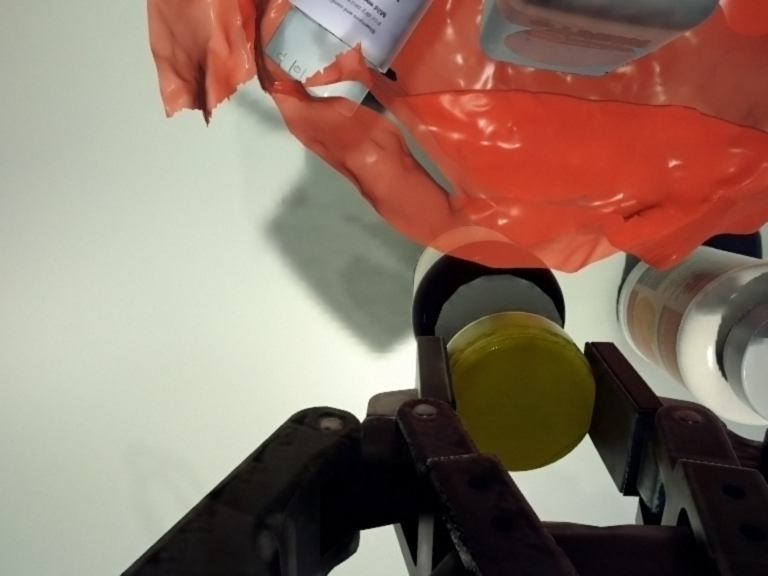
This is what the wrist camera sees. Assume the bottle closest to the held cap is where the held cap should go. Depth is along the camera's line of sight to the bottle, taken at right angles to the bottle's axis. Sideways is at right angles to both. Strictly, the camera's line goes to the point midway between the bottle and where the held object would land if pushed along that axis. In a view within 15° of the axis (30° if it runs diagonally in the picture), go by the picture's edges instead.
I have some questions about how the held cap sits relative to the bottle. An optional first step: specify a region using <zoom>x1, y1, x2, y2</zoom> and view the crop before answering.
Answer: <zoom>320, 190, 690, 560</zoom>
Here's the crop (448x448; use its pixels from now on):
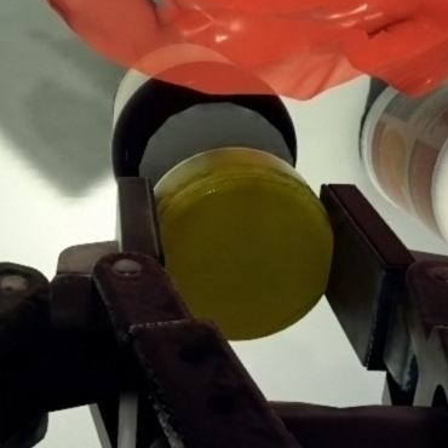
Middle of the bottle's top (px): [216, 178]
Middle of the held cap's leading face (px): [229, 228]
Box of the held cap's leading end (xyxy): [140, 147, 318, 304]
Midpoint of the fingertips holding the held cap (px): [230, 220]
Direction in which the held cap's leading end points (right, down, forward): [0.02, -0.35, 0.94]
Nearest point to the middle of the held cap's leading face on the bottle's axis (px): [220, 187]
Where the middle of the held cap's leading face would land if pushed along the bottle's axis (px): [224, 218]
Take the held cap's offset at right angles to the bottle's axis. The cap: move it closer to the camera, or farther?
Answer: Closer
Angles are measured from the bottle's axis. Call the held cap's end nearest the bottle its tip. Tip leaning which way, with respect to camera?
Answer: Toward the camera.
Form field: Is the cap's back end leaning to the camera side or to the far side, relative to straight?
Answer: The back end leans 10.7° to the far side.
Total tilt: 11.1 degrees
